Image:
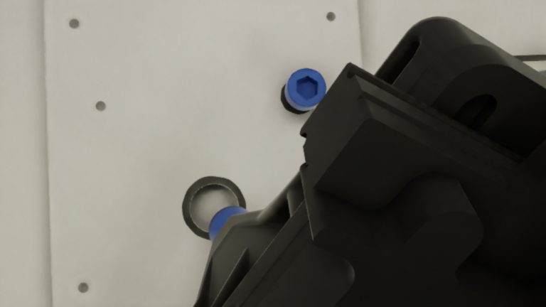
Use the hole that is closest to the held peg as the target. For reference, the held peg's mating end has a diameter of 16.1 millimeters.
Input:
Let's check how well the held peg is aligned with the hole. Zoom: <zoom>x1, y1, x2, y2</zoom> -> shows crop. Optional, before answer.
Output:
<zoom>140, 147, 300, 307</zoom>
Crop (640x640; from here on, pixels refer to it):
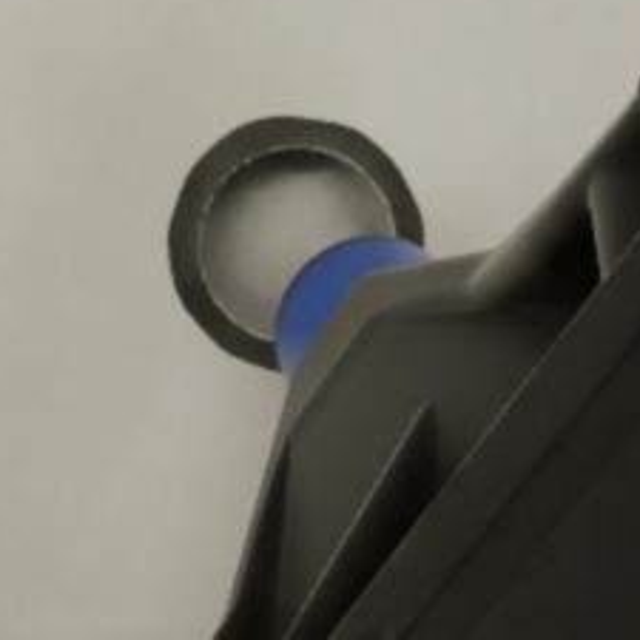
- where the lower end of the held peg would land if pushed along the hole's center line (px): (365, 324)
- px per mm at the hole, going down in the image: 11.7

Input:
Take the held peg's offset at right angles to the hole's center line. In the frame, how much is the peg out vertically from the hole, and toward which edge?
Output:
6.9 mm, toward the bottom edge

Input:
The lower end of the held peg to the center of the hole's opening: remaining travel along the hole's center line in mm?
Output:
Hard to tell when looking along the axis: probably 0 to 9 mm. A look from the side would help.
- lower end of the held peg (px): (368, 327)
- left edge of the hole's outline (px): (196, 244)
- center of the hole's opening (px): (297, 244)
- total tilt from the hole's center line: 18 deg
